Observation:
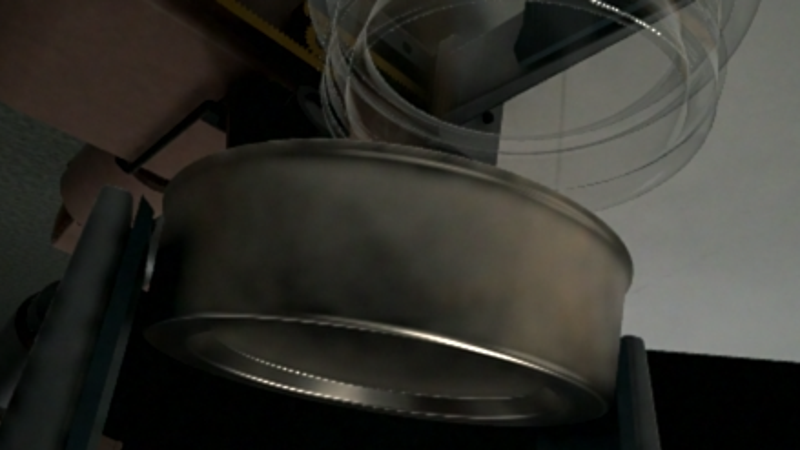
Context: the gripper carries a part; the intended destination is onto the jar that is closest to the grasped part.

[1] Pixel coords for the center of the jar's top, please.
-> (505, 136)
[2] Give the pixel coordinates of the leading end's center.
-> (394, 262)
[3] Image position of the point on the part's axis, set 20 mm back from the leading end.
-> (374, 381)
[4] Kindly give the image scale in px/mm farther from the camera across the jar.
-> 3.7
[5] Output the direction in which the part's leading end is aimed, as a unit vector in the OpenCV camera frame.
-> [0.16, -0.95, 0.25]
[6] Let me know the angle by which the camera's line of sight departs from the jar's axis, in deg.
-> 56°
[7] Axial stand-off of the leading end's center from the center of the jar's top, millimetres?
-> 21.5 mm
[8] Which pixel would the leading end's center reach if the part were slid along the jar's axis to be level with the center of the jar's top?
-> (412, 149)
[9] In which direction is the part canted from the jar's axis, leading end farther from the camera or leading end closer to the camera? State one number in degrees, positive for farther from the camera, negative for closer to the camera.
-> -1
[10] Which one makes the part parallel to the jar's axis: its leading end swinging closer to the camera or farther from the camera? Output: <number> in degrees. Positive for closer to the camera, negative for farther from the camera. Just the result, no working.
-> -1
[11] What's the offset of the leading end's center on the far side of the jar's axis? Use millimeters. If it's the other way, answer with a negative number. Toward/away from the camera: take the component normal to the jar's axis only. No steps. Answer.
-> 6.7
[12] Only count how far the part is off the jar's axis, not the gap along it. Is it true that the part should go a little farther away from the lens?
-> No
